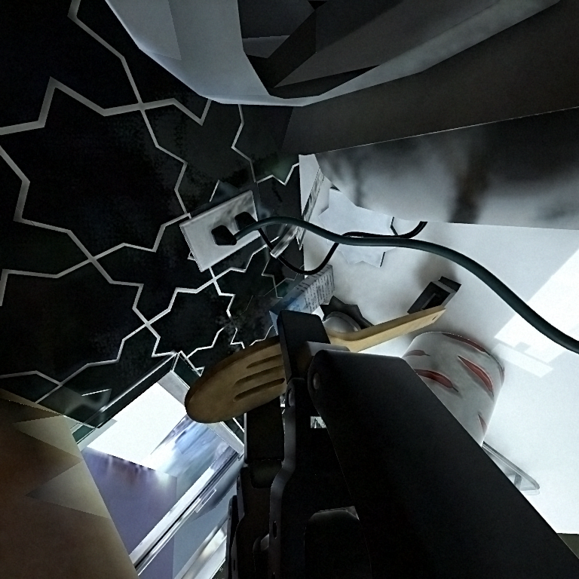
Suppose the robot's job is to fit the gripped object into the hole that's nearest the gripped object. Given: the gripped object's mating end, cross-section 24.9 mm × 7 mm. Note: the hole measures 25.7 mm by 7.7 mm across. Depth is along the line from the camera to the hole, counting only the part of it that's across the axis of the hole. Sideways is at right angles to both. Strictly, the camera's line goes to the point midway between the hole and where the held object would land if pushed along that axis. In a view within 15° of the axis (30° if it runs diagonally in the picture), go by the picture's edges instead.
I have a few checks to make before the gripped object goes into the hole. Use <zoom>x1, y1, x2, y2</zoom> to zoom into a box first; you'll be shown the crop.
<zoom>400, 260, 500, 360</zoom>
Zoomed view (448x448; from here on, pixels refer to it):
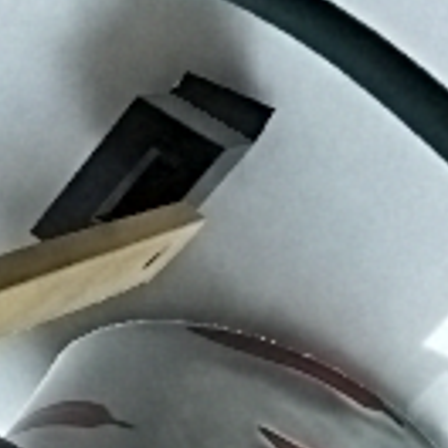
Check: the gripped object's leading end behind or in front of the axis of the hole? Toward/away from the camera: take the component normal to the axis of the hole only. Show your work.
Leading end at [170, 240], hole at [135, 190]
Gap along the axis ≈ 4.2 mm
Pushed straight in, it lands at [175, 238]
Its miss has a component of 14.4 px toward the viewer
Scale that way ≈ 3.88 px/mm
Offset = 14.4 / 3.88 = 3.7 mm
So: in front
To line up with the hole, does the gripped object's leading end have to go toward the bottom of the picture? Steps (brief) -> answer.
Leading end at [170, 240], hole at [135, 190]
Gap along the axis ≈ 4.2 mm
Pushed straight in, it lands at [175, 238]
Its miss has a component of 58.8 px toward the bottom of the picture
Scale that way ≈ 3.68 px/mm
Offset = 58.8 / 3.68 = 16.0 mm
So: no
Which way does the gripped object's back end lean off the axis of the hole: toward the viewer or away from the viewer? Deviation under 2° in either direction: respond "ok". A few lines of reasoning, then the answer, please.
Leading end at [170, 240]
50 mm back along its center line: [99, 266]
If it were straight, that would be at [111, 263]
The difference has a component of 12.3 px away from the viewer
At about 4.31 px/mm, that's 12.3 / 4.31 = 2.9 mm
Its back end leans asin(2.9 / 50) = 3° that way, so its leading end points toward the viewer
So: away
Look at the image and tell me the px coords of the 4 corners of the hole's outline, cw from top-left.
[152, 146], [178, 163], [118, 233], [94, 216]
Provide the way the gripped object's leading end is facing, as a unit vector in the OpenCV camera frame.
[0.76, -0.06, 0.65]
